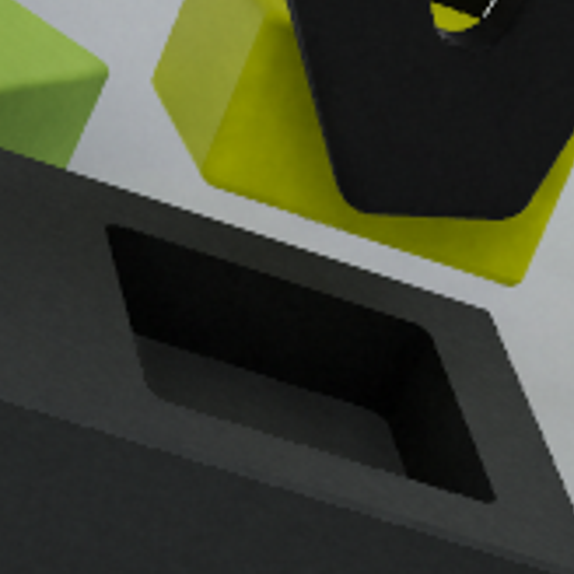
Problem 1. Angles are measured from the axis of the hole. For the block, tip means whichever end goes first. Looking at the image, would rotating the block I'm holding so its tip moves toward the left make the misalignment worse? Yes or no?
No
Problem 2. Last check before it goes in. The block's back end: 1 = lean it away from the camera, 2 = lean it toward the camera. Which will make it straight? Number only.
2
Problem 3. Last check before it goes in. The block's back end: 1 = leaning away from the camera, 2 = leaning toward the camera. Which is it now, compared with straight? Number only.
1
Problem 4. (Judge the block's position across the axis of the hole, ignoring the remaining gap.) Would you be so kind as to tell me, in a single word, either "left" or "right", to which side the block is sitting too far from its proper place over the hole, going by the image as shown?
left
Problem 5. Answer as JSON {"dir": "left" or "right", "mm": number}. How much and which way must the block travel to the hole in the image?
{"dir": "right", "mm": 3.8}
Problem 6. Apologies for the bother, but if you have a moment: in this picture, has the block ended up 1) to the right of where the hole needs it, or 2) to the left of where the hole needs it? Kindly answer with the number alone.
2
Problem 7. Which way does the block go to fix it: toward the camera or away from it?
Toward the camera, 10.5 mm.
